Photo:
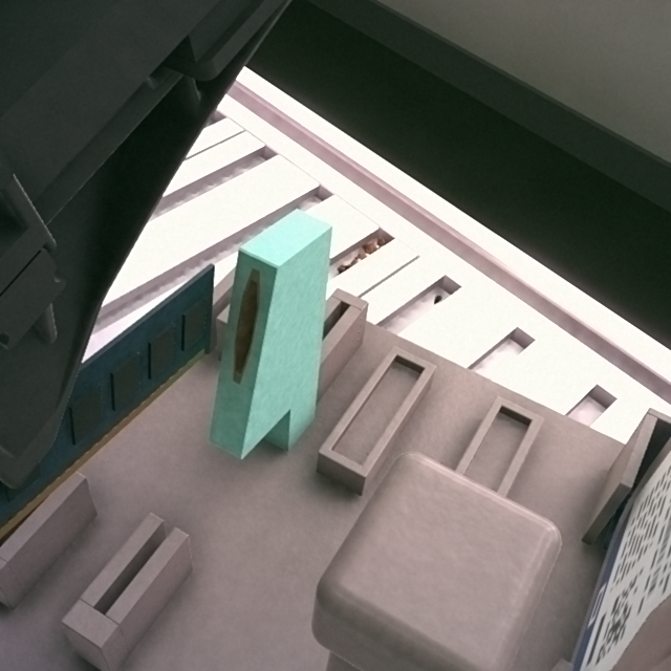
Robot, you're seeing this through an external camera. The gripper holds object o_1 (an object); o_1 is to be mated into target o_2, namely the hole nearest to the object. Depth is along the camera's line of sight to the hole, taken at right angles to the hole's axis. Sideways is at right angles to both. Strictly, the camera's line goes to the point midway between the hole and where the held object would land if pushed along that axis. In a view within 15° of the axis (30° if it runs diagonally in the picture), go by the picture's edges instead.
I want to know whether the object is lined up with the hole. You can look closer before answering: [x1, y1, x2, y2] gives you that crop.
[30, 170, 340, 480]
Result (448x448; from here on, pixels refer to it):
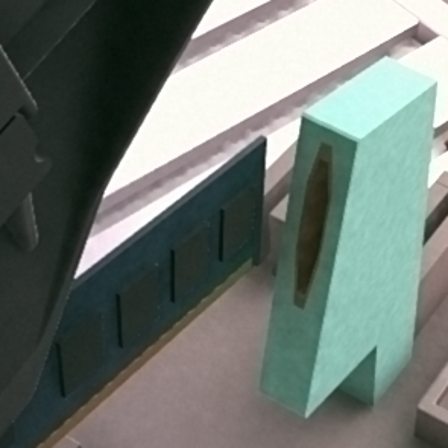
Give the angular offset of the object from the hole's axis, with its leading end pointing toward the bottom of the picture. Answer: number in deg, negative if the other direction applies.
-3
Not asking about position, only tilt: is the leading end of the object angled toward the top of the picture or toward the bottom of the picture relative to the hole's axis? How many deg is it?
up, 3°
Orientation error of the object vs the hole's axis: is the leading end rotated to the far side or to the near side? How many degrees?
near side, 6°
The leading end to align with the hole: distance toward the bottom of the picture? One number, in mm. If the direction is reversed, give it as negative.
10
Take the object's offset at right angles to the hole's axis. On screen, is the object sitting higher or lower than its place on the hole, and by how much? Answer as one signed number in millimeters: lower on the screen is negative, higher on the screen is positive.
+10 mm
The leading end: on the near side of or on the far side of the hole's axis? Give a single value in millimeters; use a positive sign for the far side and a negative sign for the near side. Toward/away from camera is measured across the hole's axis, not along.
3
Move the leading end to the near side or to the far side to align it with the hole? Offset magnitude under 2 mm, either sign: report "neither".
near side
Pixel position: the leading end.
(260, 200)
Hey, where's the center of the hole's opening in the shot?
(312, 229)
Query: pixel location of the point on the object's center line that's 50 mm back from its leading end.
(66, 365)
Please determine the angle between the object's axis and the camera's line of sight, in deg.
52°
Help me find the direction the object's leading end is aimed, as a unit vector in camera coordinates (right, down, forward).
[0.49, -0.53, 0.69]
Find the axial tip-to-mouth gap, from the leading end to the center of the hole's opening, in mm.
2 mm
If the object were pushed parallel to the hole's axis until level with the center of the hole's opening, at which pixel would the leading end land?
(268, 194)
